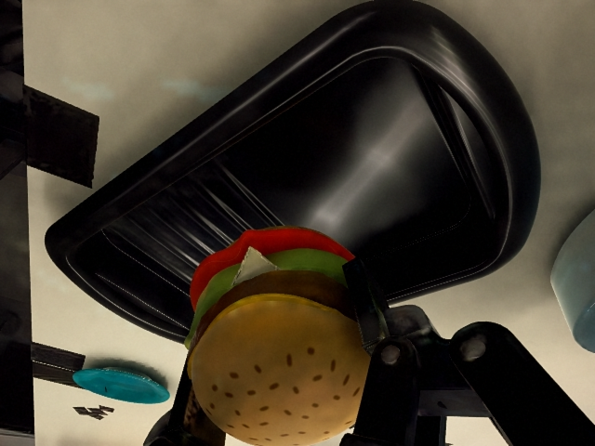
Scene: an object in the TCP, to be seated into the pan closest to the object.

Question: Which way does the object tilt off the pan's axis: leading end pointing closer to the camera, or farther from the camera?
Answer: Farther

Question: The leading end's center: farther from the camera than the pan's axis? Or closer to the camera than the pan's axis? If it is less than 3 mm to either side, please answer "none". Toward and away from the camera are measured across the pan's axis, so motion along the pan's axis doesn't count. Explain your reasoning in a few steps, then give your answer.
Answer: Leading end at x=285, y=286, pan at x=267, y=259
Gap along the axis ≈ 23.2 mm
Pushed straight in, it lands at x=289, y=249
Its miss has a component of 13.0 px closer to the camera
Scale that way ≈ 1.26 px/mm
Offset = 13.0 / 1.26 = 10.3 mm
So: Closer

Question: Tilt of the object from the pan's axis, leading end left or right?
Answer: Left

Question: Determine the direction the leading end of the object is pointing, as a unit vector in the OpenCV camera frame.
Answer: [-0.05, -0.54, 0.84]

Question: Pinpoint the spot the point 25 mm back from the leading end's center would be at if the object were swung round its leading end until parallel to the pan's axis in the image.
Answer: x=280, y=335

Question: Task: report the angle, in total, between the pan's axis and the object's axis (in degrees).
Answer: 12

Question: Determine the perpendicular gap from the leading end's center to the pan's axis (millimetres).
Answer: 15.0
